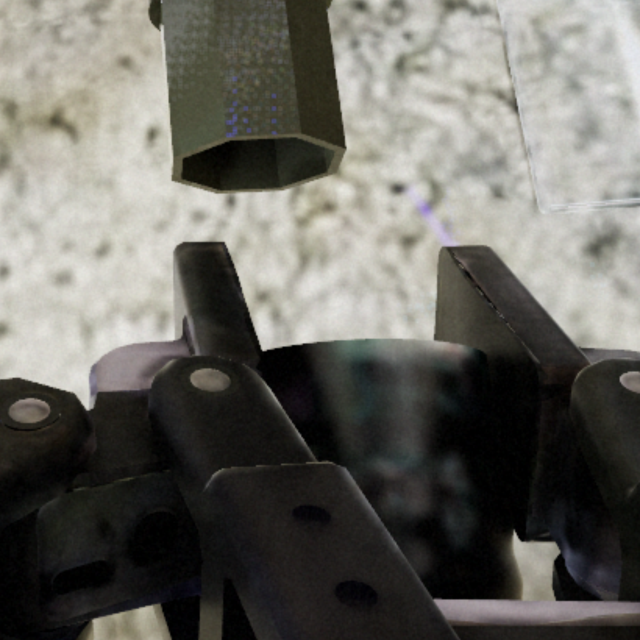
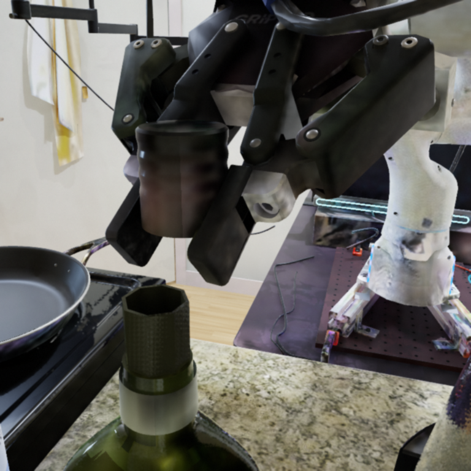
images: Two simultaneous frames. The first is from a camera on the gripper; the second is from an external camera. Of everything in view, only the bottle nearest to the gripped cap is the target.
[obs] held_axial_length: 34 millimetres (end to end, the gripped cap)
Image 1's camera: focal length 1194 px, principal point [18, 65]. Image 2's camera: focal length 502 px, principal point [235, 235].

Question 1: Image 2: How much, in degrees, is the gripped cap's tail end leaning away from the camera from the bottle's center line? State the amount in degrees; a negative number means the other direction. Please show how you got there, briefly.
If it were straight, the gripped cap would be seen about 70° from end-on
It's seen about 71° from end-on
Its tail end leans 71 - 70 = 1° away from the camera, so its leading end points toward the camera
So: 1
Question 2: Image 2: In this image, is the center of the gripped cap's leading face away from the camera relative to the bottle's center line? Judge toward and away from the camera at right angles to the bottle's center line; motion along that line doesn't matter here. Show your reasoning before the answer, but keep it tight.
Image 2: leading end at [185, 222], bottle at [155, 299]
Image 1: leading end at [357, 364], bottle at [256, 165]
Let g be the gap along the axis, d the offset away from image 2's camera, and s the offset to the right in image 2
s ≈ 11.8 mm
In image 2 it looks 26.5 mm out along the axis: 0.88 g + 0.48 d - 0.02 s = 26.5
In image 1 it looks 25.9 mm out along the axis: 0.94 g - 0.29 d - 0.16 s = 25.9
Solving: g = 29.9 mm, d = 1.0 mm
So: yes
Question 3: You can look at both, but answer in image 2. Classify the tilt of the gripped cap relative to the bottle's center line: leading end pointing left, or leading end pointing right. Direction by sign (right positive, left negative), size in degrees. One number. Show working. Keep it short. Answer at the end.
Leading end at [185, 222]
30 mm back along its center line: [182, 138]
If it were straight, that would be at [184, 138]
The difference has a component of 1.4 px left
At about 3.0 px/mm, that's 1.4 / 3.0 = 0.5 mm
Its tail end leans asin(0.5 / 30) = 1° that way, so its leading end points right
So: 1
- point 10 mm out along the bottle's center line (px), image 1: [263, 233]
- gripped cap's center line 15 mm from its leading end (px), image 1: [371, 490]
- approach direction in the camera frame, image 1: [-0.02, -0.91, 0.42]
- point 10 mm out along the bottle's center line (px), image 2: [154, 275]
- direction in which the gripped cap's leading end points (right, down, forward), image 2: [0.00, 0.94, 0.35]
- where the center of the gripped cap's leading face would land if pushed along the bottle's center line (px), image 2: [186, 296]
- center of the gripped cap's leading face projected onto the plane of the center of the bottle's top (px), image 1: [327, 142]
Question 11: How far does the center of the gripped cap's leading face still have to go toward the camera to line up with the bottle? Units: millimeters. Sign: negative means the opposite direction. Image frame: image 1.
-6.4
